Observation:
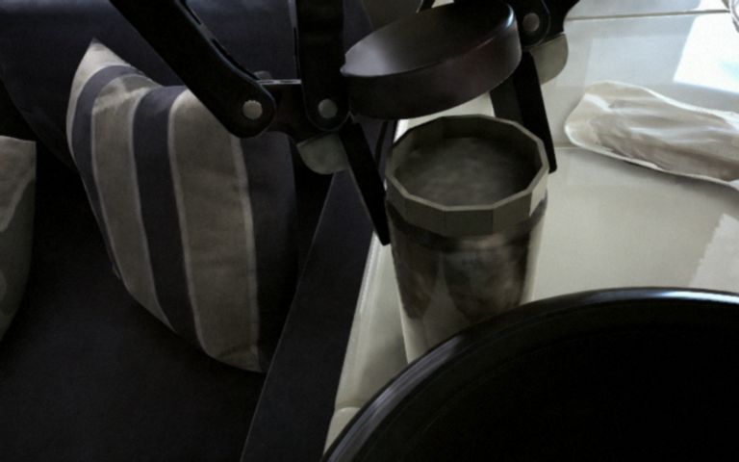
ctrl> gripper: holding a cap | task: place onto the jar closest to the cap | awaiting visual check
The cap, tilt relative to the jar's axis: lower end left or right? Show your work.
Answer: Lower end at (433, 76)
10 mm back along its center line: (423, 39)
If it were straight, that would be at (431, 38)
The difference has a component of 8.8 px left
At about 4.07 px/mm, that's 8.8 / 4.07 = 2.2 mm
Its tail end leans asin(2.2 / 10) = 13° that way, so its lower end points right
=> Right
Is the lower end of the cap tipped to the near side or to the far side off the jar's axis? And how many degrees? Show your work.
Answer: Lower end at (433, 76)
10 mm back along its center line: (423, 39)
If it were straight, that would be at (431, 38)
The difference has a component of 1.7 px to the far side
At about 1.76 px/mm, that's 1.7 / 1.76 = 1.0 mm
Its tail end leans asin(1.0 / 10) = 6° that way, so its lower end points to the near side
=> 6 deg to the near side
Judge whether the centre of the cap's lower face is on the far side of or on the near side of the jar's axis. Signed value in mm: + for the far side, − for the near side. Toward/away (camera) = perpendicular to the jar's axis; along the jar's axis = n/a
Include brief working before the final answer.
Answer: Lower end at (433, 76), jar at (464, 157)
Gap along the axis ≈ 9.6 mm
Pushed straight on, it lands at (434, 108)
Its miss has a component of 50.0 px to the far side
Scale that way ≈ 2.2 px/mm
Offset = 50.0 / 2.2 = 22.7 mm
=> 22.7
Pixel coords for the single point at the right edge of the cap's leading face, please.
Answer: (521, 51)
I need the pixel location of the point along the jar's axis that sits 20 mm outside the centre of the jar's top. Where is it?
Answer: (464, 81)
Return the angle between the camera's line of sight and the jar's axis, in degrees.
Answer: 54
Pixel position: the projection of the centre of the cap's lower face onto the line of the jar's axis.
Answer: (464, 123)
